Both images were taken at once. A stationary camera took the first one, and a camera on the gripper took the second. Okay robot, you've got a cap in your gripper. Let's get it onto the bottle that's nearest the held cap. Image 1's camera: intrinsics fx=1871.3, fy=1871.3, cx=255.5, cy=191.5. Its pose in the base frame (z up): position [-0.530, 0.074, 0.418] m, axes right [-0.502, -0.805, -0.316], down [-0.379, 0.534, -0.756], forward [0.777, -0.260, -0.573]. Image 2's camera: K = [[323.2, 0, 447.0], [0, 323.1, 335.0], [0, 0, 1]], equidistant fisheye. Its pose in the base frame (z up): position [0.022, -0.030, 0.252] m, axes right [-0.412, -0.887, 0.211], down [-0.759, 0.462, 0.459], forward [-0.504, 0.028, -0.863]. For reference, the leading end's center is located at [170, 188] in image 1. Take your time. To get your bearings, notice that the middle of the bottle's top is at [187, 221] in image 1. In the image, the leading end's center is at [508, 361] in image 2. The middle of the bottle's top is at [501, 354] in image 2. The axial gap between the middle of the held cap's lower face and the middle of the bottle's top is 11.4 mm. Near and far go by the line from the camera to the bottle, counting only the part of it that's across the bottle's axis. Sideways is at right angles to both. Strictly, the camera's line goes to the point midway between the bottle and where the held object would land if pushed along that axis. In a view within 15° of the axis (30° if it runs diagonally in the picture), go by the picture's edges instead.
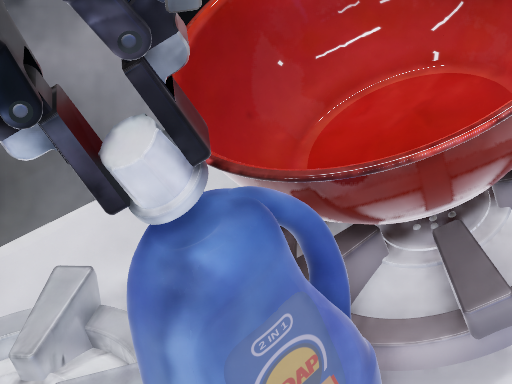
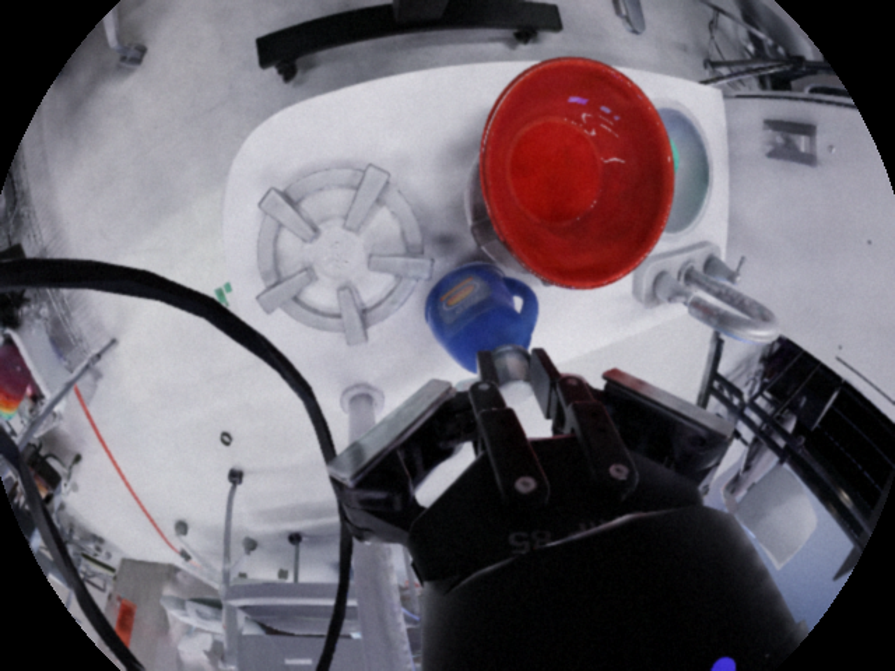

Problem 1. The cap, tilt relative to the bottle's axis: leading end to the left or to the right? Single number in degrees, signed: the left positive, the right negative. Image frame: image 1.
-14
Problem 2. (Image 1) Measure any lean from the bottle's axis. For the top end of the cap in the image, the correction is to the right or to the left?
right
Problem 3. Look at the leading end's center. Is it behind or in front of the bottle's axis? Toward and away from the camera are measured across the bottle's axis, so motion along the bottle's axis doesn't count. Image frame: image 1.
behind
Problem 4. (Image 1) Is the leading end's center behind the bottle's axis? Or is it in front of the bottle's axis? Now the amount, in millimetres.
behind, 2.3 mm
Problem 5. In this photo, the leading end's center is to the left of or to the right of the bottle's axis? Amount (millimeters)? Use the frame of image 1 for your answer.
left, 0.4 mm
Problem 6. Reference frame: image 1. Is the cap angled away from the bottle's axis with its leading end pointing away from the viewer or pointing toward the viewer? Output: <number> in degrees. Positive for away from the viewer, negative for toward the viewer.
7
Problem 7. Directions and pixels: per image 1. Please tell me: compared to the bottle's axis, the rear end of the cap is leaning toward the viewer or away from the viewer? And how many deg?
toward, 7 degrees
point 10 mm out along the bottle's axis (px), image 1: [175, 195]
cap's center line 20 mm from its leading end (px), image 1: [134, 148]
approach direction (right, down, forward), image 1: [0.32, 0.76, 0.57]
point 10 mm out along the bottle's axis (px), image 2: [508, 363]
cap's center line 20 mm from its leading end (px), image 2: [513, 388]
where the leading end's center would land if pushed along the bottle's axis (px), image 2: [501, 351]
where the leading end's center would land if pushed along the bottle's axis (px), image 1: [184, 217]
